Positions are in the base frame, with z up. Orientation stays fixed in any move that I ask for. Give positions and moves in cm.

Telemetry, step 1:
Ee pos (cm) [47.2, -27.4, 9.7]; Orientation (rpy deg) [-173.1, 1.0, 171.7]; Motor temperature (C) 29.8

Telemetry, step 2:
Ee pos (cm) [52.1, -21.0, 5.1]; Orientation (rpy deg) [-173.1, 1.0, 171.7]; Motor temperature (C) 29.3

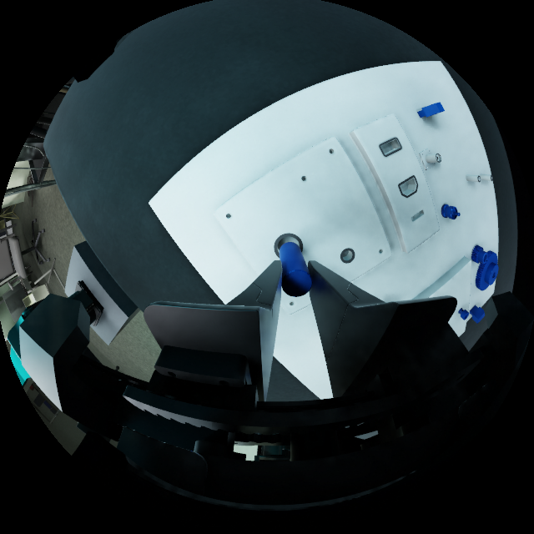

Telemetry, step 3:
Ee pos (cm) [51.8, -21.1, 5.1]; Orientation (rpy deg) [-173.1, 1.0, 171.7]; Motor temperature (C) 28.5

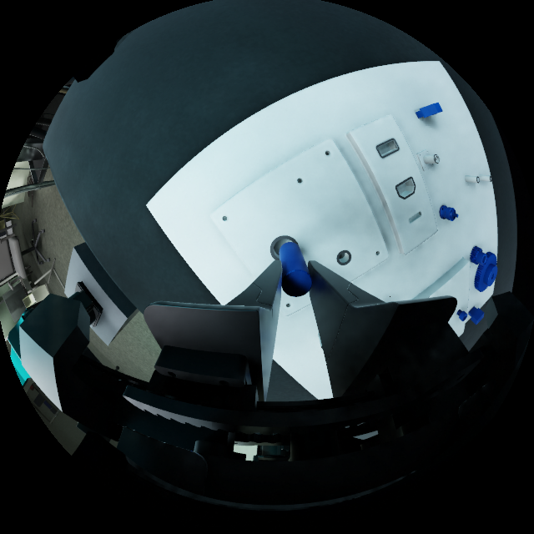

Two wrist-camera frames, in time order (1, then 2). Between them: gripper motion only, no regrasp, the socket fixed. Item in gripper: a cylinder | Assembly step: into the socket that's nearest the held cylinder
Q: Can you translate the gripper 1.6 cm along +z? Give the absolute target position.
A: [51.8, -21.1, 6.7]
